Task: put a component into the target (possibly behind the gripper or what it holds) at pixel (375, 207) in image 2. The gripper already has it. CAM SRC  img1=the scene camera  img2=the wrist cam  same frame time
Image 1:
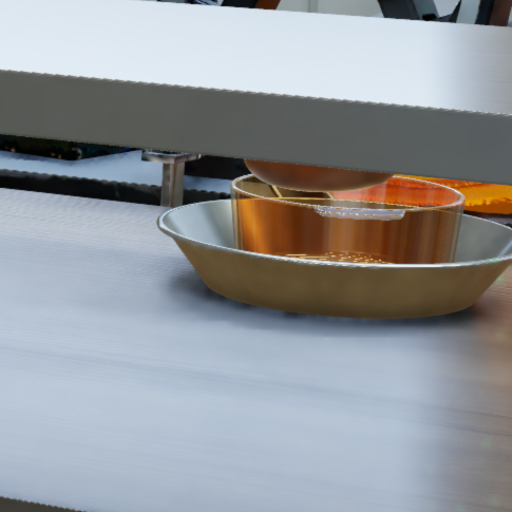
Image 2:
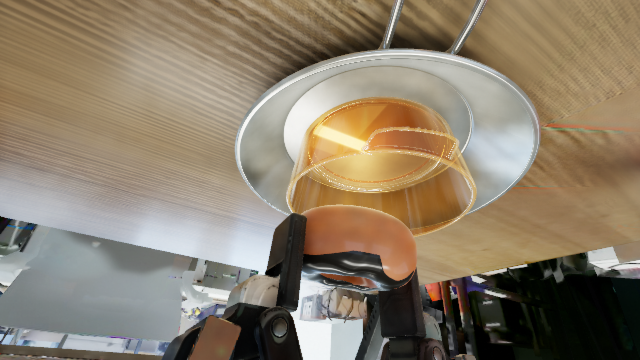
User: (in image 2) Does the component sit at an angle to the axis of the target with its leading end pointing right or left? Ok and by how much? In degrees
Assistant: right, 4°
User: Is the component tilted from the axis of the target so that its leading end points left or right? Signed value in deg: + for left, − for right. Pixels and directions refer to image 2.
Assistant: -4
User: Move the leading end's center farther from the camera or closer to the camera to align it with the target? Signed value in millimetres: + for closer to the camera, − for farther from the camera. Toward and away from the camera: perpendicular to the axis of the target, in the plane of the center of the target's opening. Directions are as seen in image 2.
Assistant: 4
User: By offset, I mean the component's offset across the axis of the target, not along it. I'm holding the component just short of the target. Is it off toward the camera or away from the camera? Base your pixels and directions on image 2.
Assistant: It's off away from the camera.
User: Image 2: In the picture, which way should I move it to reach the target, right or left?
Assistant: right
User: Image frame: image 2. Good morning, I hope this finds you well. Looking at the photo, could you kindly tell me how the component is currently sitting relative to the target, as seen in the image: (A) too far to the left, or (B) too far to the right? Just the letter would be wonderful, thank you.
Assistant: A
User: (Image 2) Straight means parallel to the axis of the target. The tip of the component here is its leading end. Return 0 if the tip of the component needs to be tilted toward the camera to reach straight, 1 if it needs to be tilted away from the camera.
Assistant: 1
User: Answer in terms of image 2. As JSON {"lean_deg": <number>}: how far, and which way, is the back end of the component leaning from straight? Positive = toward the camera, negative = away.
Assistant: {"lean_deg": -6}
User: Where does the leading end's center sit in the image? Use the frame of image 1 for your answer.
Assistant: [320, 177]
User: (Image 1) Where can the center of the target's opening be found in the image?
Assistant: [346, 189]
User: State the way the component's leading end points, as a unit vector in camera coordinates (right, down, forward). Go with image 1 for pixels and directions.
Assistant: [0.02, 0.97, 0.23]
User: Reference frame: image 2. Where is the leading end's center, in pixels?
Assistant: [350, 221]
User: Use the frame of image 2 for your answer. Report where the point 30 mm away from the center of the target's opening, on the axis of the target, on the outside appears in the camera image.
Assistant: [378, 272]
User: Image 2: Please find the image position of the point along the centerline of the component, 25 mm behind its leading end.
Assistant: [346, 274]
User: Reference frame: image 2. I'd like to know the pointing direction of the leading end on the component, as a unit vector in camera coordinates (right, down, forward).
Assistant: [0.12, -0.89, 0.44]
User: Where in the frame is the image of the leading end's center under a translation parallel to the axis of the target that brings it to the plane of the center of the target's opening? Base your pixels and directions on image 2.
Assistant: [350, 211]
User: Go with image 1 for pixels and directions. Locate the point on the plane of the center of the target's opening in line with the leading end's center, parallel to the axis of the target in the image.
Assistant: [319, 191]
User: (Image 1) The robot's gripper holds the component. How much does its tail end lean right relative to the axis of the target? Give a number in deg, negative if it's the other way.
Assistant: -1
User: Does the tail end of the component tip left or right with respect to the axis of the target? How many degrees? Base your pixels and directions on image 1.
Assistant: left, 1°
